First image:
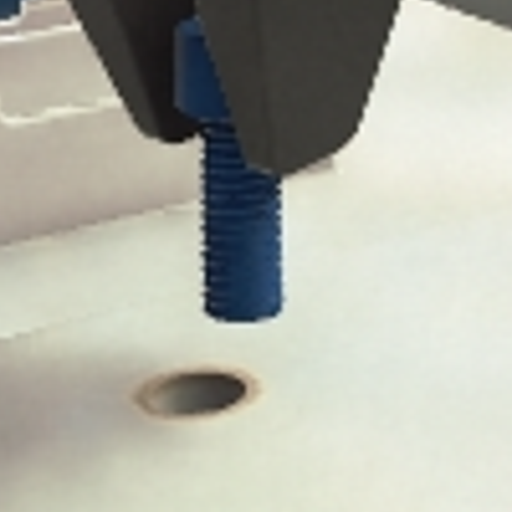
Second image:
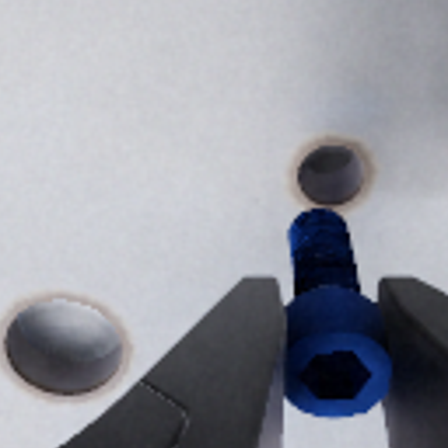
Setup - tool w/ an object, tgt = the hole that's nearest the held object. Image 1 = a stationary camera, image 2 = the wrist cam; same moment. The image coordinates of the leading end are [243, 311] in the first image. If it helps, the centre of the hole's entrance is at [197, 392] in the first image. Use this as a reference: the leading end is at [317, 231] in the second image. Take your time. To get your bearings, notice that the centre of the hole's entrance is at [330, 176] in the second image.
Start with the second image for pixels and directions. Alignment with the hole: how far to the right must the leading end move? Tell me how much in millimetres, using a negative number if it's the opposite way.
2.8
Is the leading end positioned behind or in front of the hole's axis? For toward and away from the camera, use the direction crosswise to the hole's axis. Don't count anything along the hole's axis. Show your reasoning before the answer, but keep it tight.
The second image: leading end at [317, 231], hole at [330, 176]
The first image: leading end at [243, 311], hole at [197, 392]
Let g be the gap along the axis, d the offset away from the second image's camera, and s the offset to the right in the second image
s ≈ -2.8 mm
In the second image it looks 6.9 mm out along the axis: 0.46 g + 0.89 d + 0.02 s = 6.9
In the first image it looks 7.3 mm out along the axis: 0.91 g + 0.32 d + 0.28 s = 7.3
Solving: g = 7.5 mm, d = 3.9 mm
So: Behind
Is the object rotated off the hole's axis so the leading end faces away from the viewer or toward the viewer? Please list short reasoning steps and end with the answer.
If it were straight, the object would be seen about 31° from end-on
It's seen about 33° from end-on
Its back end leans 33 - 31 = 2° away from the viewer, so its leading end points toward the viewer
So: Toward
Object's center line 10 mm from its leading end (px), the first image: [243, 210]
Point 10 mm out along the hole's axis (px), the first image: [193, 293]
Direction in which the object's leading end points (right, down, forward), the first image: [-0.01, 0.99, 0.17]
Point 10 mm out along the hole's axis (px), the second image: [337, 212]
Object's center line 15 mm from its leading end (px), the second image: [326, 300]
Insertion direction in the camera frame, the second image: [0.02, -0.46, 0.89]
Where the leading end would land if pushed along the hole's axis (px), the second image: [314, 204]
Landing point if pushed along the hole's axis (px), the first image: [246, 383]
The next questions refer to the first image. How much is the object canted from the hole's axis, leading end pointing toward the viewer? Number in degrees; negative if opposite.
2
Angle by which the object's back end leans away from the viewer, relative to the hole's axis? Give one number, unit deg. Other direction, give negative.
2
